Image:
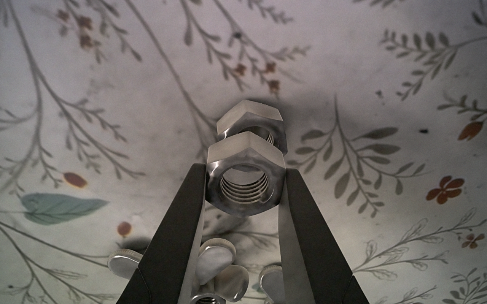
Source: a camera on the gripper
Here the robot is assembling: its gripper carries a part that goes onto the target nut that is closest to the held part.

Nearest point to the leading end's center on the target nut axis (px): (258, 162)
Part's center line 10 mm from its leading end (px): (244, 183)
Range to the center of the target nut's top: 12.0 cm
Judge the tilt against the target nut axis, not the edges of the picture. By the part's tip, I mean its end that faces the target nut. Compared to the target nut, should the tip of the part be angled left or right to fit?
Left.
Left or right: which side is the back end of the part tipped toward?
Left
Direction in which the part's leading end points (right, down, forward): [-0.03, -0.53, 0.85]
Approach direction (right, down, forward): [-0.11, -0.54, 0.84]
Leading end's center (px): (243, 164)
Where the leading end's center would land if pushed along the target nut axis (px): (240, 148)
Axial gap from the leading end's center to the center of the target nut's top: 10.1 mm
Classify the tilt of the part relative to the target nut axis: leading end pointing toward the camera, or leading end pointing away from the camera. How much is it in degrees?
Away, 2°
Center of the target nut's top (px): (254, 146)
